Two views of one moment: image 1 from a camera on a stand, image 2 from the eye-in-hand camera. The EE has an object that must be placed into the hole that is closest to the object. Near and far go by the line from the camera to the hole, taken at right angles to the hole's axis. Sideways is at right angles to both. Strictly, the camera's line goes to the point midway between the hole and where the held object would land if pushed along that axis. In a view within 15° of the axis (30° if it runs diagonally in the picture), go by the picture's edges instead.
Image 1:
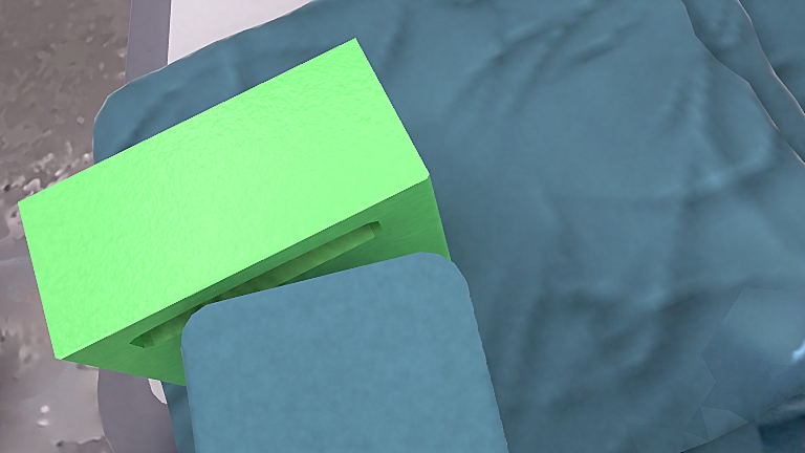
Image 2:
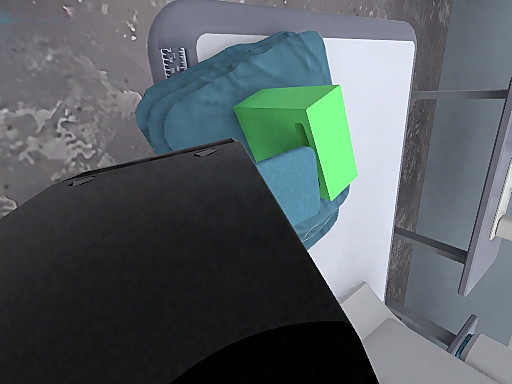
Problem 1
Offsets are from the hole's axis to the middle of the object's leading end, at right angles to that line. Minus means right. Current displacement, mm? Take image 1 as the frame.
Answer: -11.2 mm

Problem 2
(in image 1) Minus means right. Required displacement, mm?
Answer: 11.2 mm

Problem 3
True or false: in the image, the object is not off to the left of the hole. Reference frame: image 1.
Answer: True

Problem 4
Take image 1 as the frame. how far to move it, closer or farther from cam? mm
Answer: farther, 12.8 mm

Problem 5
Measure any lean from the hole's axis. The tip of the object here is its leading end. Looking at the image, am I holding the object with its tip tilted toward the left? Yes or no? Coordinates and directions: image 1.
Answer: No

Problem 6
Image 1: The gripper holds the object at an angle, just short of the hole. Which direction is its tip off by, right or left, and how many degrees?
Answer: Right, 12 degrees

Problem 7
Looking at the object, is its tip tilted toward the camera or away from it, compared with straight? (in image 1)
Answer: toward
